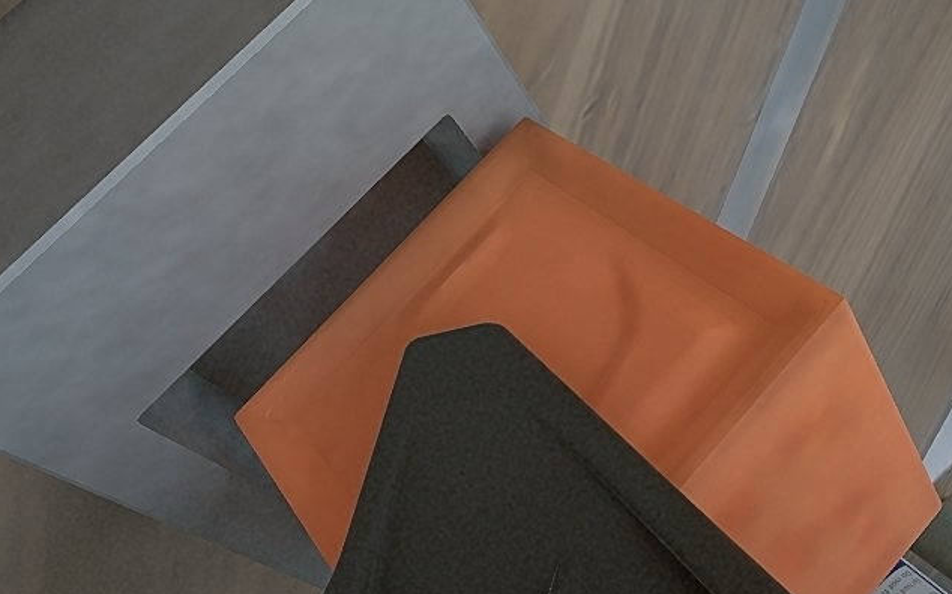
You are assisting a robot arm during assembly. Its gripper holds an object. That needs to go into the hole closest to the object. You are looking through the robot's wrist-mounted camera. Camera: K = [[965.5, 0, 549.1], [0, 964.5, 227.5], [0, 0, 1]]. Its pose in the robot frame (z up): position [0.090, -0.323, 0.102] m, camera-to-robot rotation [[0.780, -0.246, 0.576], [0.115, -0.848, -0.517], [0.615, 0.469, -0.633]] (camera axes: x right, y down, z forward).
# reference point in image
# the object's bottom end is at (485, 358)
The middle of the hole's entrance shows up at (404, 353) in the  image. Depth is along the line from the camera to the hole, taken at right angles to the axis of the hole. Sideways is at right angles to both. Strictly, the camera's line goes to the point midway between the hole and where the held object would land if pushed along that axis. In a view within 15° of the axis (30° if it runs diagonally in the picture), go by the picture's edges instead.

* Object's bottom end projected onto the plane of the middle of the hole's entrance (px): (453, 327)
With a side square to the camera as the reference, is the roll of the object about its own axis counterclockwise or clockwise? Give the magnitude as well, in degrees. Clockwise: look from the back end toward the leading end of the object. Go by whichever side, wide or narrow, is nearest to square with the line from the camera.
0°
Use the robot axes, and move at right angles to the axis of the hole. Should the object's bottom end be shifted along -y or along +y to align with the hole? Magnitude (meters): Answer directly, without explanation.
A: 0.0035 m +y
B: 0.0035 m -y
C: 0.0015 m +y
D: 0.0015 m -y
D
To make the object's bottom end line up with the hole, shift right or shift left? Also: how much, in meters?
Left, 0.0080 m
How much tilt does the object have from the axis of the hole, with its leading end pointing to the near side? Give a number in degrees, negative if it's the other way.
-6
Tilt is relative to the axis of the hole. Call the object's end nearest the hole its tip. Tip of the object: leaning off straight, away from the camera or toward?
Away
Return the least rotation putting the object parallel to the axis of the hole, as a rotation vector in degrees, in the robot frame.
[5, 3, 0]
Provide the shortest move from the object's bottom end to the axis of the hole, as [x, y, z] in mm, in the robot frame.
[-8.8, -1.5, 0.0]
